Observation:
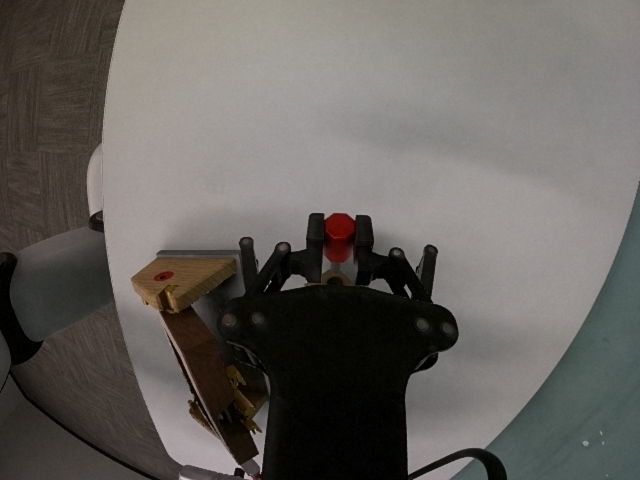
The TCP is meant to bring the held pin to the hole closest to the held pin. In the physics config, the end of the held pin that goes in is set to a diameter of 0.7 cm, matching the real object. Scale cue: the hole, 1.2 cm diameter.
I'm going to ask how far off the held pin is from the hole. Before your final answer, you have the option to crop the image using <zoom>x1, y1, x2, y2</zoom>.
<zoom>300, 220, 400, 320</zoom>
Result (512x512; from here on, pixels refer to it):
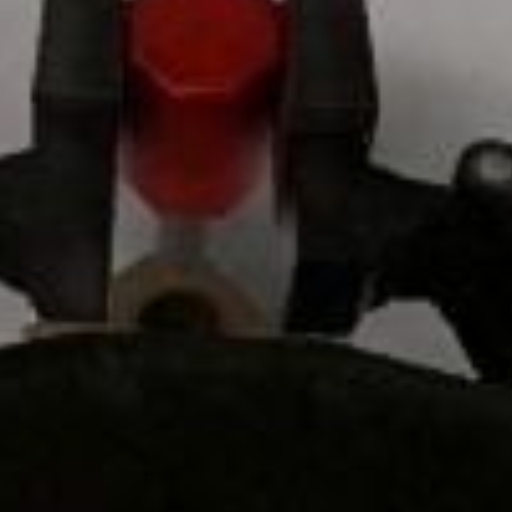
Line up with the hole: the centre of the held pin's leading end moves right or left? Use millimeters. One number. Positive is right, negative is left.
-0.7
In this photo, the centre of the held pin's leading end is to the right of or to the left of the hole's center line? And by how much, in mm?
0.7 mm right
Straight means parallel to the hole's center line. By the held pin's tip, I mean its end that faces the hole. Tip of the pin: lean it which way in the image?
Right
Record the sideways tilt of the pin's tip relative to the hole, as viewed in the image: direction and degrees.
Left, 4°
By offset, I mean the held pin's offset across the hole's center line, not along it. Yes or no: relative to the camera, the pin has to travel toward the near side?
No
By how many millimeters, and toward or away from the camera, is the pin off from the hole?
4.9 mm toward the camera.
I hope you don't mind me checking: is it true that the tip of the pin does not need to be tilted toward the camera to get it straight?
No
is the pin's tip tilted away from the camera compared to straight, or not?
yes
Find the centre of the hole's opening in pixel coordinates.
[178, 324]
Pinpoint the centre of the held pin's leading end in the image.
[180, 254]
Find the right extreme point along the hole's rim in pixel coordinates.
[221, 322]
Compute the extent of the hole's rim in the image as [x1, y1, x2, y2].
[136, 290, 221, 359]
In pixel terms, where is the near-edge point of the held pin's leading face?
[181, 278]
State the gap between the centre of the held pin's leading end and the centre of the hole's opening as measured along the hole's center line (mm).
22.5
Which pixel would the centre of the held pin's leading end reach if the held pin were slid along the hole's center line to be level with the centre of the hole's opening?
[185, 353]
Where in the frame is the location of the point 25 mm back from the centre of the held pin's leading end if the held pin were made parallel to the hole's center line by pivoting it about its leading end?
[173, 120]
